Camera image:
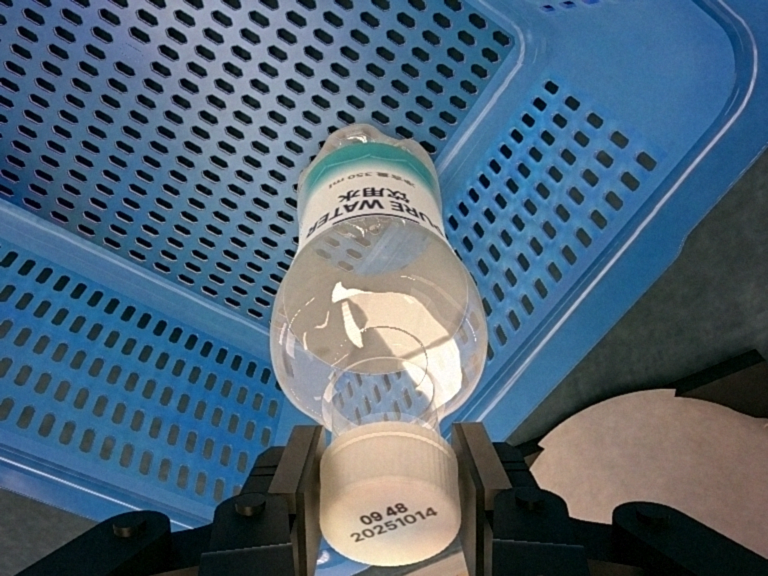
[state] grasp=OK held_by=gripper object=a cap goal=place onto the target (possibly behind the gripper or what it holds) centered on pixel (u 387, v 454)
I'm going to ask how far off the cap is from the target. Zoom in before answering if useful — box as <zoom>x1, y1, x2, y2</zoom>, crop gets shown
<zoom>260, 350, 480, 570</zoom>
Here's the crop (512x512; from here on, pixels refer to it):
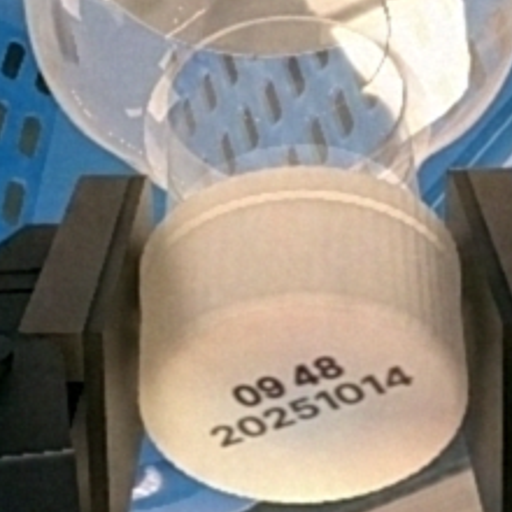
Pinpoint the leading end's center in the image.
(299, 276)
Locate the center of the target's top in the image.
(295, 244)
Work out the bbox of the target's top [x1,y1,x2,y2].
[164, 143, 424, 336]
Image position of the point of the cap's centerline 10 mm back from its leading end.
(302, 365)
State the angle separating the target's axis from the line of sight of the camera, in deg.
44.5
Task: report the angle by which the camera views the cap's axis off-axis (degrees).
50.2
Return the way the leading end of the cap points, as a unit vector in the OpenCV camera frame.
[-0.02, -0.57, 0.82]
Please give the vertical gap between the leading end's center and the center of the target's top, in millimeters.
1.7
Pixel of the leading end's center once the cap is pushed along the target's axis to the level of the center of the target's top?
(298, 263)
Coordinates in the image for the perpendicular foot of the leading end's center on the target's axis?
(296, 257)
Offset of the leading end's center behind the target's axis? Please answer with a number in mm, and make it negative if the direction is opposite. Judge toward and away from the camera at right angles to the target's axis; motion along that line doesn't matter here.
2.5
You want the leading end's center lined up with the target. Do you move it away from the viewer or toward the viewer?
Toward
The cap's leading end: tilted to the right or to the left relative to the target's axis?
Right
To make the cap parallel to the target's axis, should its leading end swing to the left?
Yes
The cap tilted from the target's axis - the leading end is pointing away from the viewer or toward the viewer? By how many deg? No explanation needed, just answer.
4.5° toward
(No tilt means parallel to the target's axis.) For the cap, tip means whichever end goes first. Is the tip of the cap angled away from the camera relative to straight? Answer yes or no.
no
